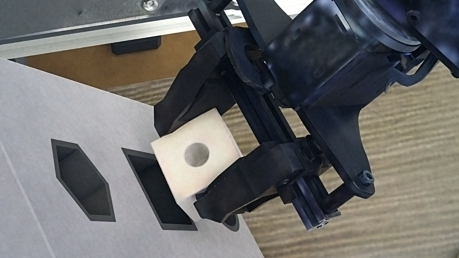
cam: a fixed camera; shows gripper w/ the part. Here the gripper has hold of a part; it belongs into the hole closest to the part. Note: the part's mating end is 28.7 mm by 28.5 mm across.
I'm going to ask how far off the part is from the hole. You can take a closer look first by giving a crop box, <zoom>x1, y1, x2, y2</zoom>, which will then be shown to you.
<zoom>60, 58, 260, 258</zoom>
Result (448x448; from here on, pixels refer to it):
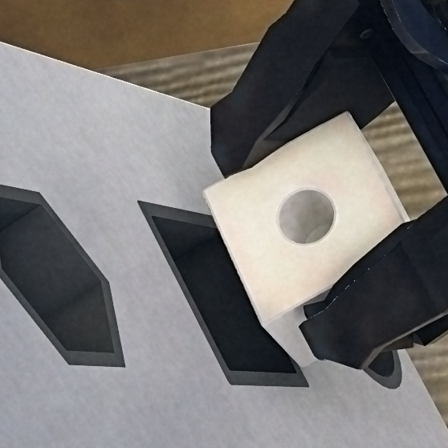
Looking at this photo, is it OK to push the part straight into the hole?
No. Tilt the part's rear end 4.2 degrees toward the top of the picture and 12.5 degrees nearer to the camera, pivoting on its leading end. Turn it 8.5 degrees anticlockwise, as seen from its rear end. Then slide it straight in.
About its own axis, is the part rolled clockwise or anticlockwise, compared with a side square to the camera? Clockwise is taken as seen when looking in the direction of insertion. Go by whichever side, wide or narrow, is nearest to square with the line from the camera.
clockwise
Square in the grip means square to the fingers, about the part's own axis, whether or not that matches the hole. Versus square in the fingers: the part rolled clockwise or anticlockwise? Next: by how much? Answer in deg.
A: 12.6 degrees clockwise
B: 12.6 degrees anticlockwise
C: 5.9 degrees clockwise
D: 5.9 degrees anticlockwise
C
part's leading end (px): (250, 282)
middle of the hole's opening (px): (225, 296)
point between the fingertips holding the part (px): (297, 248)
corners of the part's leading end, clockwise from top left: (196, 191), (240, 241), (301, 369), (261, 326)
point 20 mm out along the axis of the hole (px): (315, 239)
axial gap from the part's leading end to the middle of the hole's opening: 5 mm
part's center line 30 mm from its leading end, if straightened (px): (386, 196)
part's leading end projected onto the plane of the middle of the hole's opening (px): (226, 297)
